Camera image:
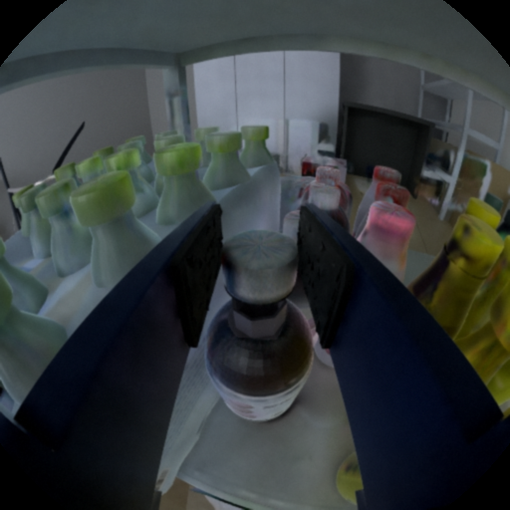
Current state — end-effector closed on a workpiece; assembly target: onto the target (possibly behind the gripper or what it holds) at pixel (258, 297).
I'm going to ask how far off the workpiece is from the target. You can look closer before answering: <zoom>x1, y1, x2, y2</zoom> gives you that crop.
<zoom>200, 230, 310, 340</zoom>
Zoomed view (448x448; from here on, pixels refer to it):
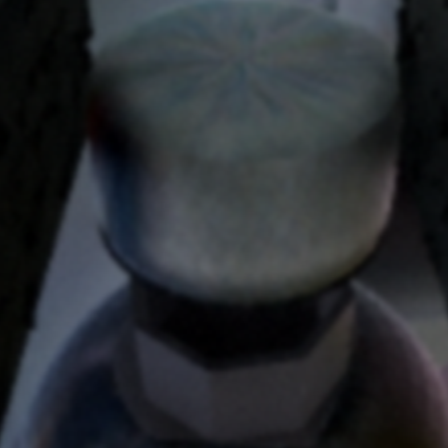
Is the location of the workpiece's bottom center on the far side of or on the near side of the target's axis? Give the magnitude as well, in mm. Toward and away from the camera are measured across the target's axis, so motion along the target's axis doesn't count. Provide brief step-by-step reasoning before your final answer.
Bottom at x=242, y=204, target at x=238, y=277
Gap along the axis ≈ 8.2 mm
Pushed straight on, it lands at x=243, y=253
Its miss has a component of 23.5 px to the far side
Scale that way ≈ 6.55 px/mm
Offset = 23.5 / 6.55 = 3.6 mm
Answer: Far side, 3.6 mm
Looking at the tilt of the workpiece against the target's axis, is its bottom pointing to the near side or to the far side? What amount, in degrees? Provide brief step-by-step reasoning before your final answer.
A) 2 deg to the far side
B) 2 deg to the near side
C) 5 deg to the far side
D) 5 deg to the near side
If it were straight, the workpiece would be seen about 45° from end-on
It's seen about 50° from end-on
Its back end leans 50 - 45 = 5° to the far side, so its bottom points to the near side
Answer: D
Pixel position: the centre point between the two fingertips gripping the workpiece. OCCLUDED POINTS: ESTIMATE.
x=244, y=13
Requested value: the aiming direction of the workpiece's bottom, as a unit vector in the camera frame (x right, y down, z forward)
[0.01, 0.83, 0.55]
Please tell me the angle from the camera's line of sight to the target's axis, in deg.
40 deg
